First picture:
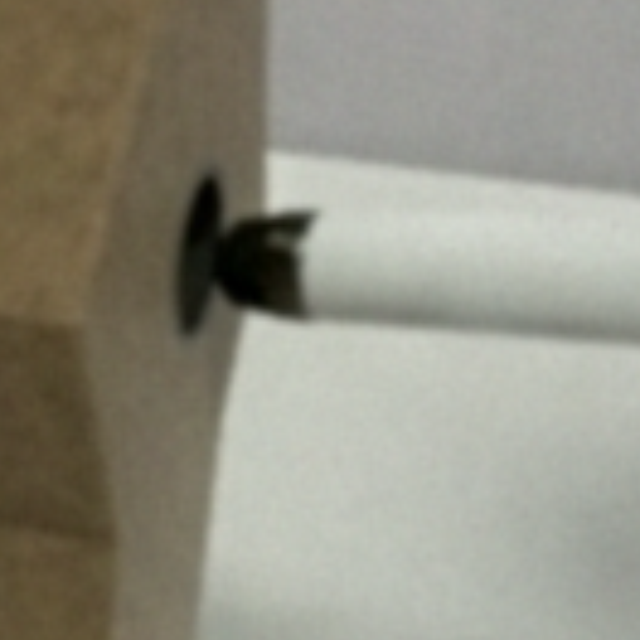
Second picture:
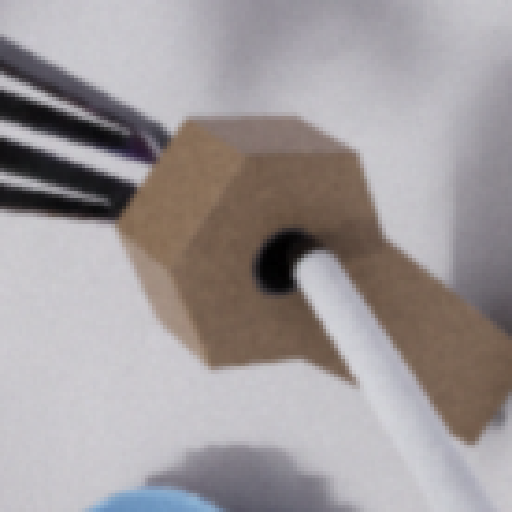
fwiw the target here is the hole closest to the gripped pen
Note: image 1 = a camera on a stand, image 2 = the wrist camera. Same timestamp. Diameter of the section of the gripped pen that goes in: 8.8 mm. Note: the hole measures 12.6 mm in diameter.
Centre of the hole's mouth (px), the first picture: [201, 256]
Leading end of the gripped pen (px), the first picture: [218, 262]
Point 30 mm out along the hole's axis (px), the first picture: [614, 314]
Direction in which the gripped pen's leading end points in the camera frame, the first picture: [-0.86, -0.11, 0.50]
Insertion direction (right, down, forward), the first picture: [-0.94, -0.17, 0.28]
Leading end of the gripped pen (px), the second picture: [302, 247]
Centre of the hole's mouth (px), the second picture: [285, 262]
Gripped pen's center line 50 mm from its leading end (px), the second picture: [392, 390]
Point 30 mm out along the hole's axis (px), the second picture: [369, 325]
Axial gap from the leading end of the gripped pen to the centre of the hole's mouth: 0.4 mm
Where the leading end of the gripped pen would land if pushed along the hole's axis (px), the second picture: [300, 246]
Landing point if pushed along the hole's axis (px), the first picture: [213, 261]
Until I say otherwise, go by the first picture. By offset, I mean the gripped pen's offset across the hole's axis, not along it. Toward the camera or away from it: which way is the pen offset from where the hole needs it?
Away
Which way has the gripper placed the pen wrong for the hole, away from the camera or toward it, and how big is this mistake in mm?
Away from the camera, 4.4 mm.
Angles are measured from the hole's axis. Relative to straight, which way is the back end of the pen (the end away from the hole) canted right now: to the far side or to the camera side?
Camera side
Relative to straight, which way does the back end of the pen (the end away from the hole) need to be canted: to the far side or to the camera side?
Far side
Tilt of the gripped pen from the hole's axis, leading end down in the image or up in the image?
Down
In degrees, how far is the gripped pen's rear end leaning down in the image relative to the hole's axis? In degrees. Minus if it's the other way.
-4.6
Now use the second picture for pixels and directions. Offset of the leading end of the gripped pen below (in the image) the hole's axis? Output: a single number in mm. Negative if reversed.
-4.3
